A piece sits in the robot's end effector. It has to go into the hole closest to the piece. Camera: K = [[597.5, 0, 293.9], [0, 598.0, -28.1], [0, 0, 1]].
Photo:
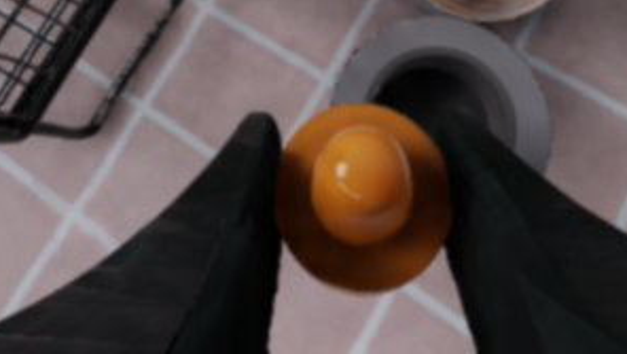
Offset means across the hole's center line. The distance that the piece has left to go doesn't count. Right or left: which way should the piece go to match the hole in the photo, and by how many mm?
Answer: Right, 19.2 mm
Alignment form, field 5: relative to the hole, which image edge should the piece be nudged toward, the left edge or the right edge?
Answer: Right edge
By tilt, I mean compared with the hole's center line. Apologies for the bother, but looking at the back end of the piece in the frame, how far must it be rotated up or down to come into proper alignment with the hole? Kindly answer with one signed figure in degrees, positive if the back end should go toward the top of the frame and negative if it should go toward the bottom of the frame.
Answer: -9°
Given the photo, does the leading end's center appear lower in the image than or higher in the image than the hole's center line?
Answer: lower
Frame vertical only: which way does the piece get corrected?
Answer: Toward the top
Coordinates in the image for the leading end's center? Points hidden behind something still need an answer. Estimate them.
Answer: (360, 203)
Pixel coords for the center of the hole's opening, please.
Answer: (438, 121)
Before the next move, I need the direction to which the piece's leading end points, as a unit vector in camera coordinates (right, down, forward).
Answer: [0.09, 0.44, 0.89]
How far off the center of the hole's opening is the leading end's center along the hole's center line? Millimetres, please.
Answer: Hard to tell from nearly end-on: about 22 to 38 mm. A look from the side would settle it.
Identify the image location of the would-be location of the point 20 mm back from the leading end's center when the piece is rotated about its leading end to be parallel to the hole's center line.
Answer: (360, 212)
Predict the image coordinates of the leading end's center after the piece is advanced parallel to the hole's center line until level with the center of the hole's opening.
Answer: (360, 194)
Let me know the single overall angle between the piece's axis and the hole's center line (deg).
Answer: 9
